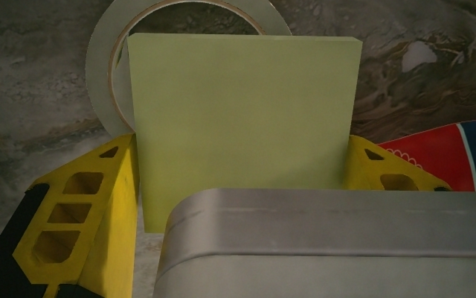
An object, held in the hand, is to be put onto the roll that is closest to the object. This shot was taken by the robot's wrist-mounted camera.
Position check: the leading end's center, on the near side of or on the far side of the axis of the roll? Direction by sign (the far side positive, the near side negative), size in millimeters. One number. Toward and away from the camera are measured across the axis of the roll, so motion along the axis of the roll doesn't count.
5
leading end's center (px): [242, 135]
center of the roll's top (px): [196, 86]
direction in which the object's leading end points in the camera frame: [-0.02, -0.40, 0.91]
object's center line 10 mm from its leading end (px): [242, 145]

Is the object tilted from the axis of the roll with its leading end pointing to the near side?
no

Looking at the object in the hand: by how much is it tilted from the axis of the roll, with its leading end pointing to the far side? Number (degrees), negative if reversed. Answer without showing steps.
8
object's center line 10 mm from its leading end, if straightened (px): [245, 148]

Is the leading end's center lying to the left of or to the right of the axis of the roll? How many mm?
right, 17 mm

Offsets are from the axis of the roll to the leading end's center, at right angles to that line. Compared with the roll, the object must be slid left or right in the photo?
Left
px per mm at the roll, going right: 2.1
